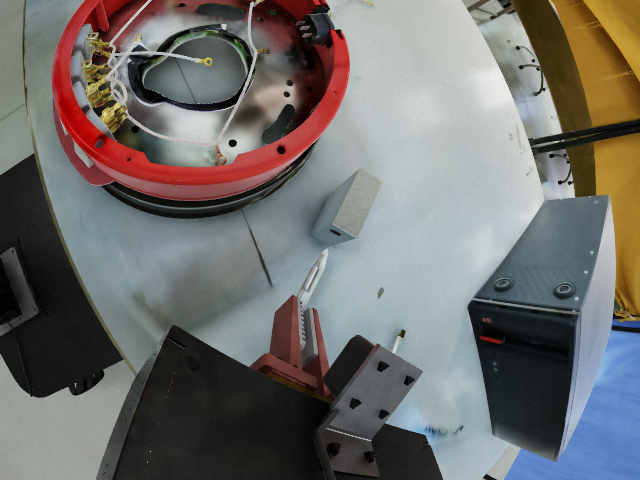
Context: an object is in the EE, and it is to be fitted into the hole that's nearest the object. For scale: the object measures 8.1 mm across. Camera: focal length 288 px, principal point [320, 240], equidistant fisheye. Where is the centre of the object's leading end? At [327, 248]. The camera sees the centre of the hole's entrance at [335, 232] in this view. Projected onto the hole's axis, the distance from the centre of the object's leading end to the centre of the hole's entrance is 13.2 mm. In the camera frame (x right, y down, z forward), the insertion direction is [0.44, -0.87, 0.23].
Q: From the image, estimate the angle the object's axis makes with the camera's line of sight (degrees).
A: 67°
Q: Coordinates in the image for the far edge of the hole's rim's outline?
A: [334, 234]
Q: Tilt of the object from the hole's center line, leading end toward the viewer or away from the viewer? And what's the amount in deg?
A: Away, 11°
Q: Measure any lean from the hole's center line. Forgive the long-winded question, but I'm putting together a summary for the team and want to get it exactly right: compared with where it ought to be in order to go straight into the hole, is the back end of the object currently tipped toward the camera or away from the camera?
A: Toward
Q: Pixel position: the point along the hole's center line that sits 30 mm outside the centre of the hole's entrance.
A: [316, 270]
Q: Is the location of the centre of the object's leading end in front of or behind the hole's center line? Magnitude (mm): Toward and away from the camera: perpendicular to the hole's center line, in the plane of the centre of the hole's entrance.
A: Can't tell exactly from this view: probably between 6.0 mm in front and 6.0 mm behind. A closer look or another angle would help.
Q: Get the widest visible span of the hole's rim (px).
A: 13 px
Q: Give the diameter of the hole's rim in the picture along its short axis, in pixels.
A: 3 px
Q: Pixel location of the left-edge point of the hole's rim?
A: [329, 229]
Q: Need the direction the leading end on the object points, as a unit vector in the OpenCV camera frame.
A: [0.43, -0.81, 0.41]
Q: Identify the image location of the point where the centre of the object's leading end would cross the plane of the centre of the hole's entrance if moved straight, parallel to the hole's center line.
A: [335, 232]
